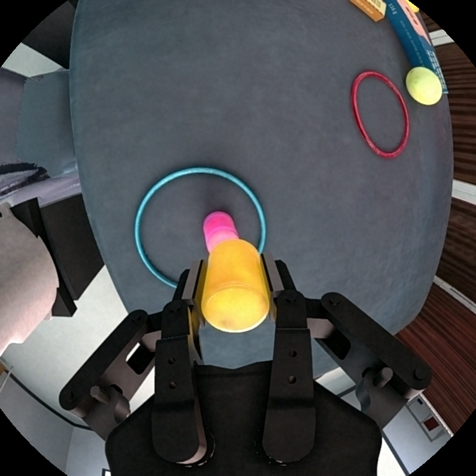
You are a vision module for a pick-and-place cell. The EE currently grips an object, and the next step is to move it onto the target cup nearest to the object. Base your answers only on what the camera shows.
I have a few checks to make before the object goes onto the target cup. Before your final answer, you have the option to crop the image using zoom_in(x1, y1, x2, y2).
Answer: zoom_in(180, 220, 300, 340)
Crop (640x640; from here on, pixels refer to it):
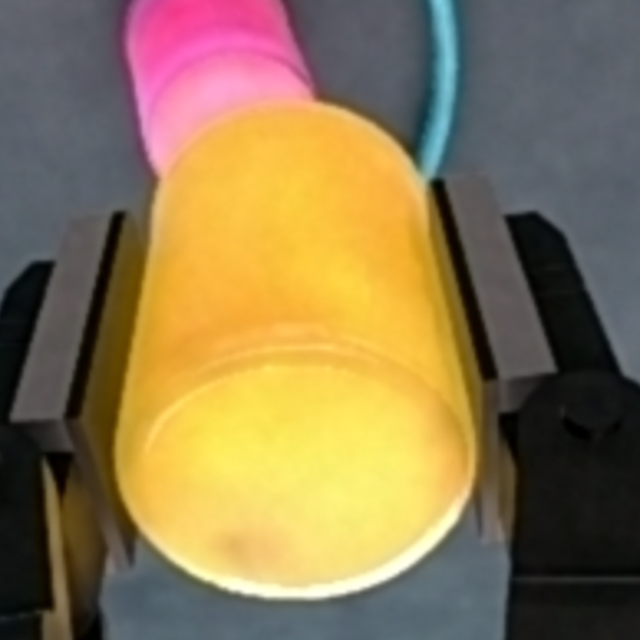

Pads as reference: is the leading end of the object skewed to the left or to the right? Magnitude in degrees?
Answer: 0°

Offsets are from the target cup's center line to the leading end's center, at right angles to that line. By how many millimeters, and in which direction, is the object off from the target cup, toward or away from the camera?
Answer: 3 mm away from the camera

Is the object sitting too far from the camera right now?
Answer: Yes

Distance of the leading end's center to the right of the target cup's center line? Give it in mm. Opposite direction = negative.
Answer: +3

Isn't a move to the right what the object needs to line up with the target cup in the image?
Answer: No

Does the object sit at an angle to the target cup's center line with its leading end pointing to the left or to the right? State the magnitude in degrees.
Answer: Right, 9°
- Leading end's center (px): x=290, y=229
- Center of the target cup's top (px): x=236, y=136
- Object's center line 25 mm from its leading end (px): x=292, y=332
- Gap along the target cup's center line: 28 mm
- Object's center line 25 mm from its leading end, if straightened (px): x=326, y=330
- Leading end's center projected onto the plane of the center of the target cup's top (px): x=261, y=146
